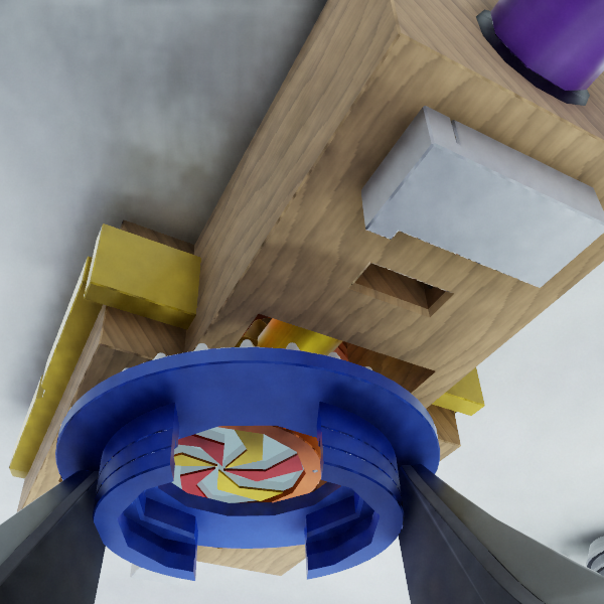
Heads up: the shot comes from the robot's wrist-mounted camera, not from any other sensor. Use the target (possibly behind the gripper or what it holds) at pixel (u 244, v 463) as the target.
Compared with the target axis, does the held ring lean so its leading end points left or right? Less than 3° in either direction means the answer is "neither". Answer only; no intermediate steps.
neither

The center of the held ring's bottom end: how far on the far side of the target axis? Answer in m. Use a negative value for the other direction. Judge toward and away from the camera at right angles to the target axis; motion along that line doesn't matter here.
-0.0269

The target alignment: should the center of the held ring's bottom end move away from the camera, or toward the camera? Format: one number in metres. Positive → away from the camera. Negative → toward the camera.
+0.0269

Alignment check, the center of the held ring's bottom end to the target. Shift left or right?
Left

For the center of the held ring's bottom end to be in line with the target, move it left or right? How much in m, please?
Left, 0.0012 m
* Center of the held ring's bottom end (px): (249, 441)
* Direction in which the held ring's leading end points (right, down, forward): [-0.02, -0.80, 0.61]
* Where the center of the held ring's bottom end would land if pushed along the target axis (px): (250, 405)
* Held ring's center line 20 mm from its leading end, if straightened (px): (248, 526)
